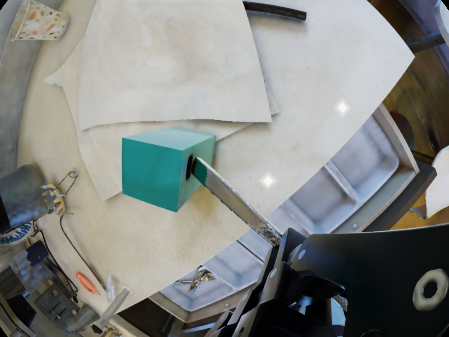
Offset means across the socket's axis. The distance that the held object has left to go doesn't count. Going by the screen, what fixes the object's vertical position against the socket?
Bring it lower
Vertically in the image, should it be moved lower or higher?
Lower
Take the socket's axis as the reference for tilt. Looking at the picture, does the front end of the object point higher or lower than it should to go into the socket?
higher
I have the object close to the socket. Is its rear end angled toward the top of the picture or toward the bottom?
Bottom
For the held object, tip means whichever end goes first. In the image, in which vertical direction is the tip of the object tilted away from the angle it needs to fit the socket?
Up
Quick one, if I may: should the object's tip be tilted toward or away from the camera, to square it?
Toward
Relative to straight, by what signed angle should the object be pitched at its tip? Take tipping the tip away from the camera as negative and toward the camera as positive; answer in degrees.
+22°
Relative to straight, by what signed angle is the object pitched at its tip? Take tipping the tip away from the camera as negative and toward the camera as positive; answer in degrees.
-22°
